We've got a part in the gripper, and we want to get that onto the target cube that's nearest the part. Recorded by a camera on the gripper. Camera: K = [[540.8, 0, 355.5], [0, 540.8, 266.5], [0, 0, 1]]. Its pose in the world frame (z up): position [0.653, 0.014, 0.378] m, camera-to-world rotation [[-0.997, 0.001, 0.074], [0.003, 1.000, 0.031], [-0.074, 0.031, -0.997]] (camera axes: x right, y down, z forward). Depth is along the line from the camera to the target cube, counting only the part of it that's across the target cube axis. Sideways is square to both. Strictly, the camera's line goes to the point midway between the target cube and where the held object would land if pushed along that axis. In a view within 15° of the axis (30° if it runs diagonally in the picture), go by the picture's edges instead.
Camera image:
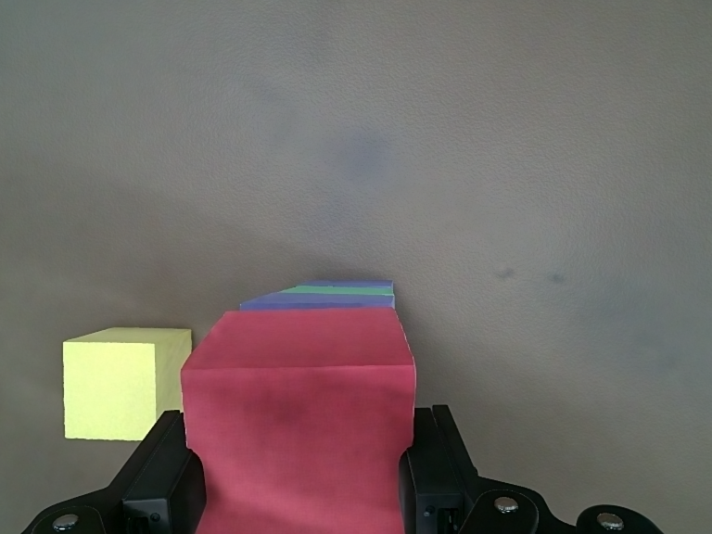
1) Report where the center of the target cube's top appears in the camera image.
x=314, y=380
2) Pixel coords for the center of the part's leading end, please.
x=312, y=386
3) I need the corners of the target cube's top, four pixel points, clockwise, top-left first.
x=238, y=300, x=392, y=302, x=392, y=462, x=238, y=457
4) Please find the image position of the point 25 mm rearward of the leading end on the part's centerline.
x=308, y=417
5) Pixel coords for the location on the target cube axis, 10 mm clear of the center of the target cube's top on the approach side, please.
x=310, y=387
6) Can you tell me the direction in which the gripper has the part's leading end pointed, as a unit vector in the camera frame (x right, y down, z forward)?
[-0.04, -0.18, 0.98]
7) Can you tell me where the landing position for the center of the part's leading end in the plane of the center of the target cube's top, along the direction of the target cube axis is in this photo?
x=315, y=381
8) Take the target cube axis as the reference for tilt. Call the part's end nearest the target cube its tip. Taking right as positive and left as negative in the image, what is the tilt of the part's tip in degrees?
-10°
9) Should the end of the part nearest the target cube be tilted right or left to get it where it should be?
right
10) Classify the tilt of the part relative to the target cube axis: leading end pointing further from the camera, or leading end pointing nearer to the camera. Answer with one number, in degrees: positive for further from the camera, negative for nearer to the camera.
-4
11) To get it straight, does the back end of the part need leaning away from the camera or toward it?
Toward the camera
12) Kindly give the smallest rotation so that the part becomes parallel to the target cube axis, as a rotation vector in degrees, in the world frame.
[9, 6, 0]
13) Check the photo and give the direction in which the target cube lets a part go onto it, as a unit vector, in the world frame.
[0.00, 0.00, -1.00]
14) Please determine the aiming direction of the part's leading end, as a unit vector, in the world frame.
[0.11, -0.15, -0.98]
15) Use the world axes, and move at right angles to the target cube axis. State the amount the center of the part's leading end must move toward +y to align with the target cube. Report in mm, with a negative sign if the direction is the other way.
-0.2
